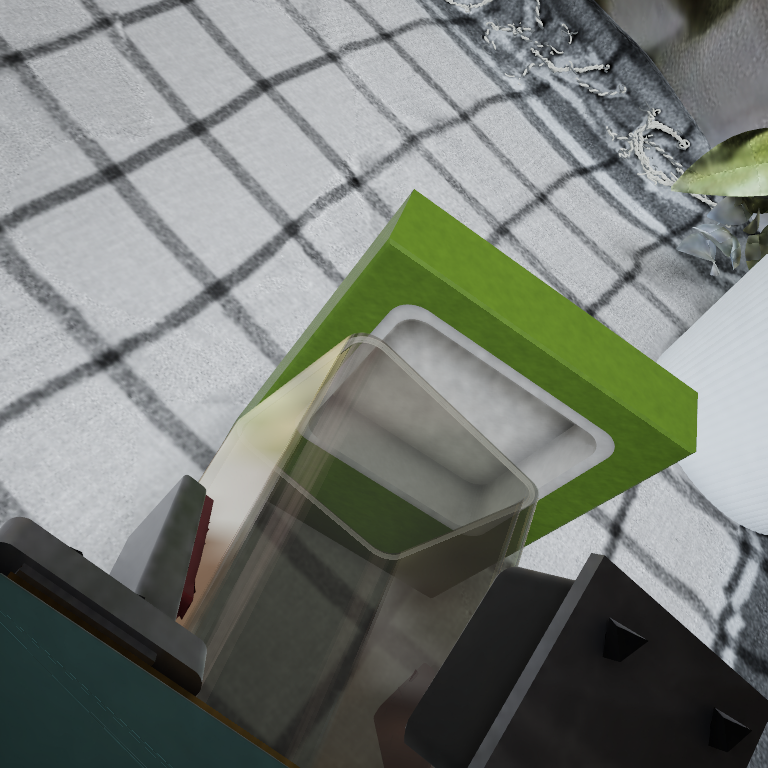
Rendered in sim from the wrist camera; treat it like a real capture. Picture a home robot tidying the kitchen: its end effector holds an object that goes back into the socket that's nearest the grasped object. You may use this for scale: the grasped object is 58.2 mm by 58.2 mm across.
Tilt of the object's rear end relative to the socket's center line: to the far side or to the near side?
Near side

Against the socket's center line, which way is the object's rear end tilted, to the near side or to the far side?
Near side

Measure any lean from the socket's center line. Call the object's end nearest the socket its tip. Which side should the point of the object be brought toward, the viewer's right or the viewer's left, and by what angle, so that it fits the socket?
The viewer's left, 3°

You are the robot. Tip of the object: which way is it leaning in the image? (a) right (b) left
a

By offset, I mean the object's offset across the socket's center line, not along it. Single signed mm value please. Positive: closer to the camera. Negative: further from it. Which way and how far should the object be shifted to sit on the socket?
-6.8

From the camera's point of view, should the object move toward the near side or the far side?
Toward the far side.

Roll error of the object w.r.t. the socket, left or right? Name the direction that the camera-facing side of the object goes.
Right

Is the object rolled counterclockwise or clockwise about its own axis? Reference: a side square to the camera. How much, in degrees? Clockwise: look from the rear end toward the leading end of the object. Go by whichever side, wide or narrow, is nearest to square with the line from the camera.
Clockwise, 25°
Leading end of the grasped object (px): (378, 460)
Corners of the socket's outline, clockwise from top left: (409, 310), (607, 445), (468, 532), (301, 428)
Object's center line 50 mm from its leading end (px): (294, 639)
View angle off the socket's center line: 50°
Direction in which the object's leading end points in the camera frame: [0.32, -0.63, 0.70]
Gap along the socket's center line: 19.7 mm
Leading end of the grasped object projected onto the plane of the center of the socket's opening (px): (401, 402)
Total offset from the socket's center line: 14.8 mm
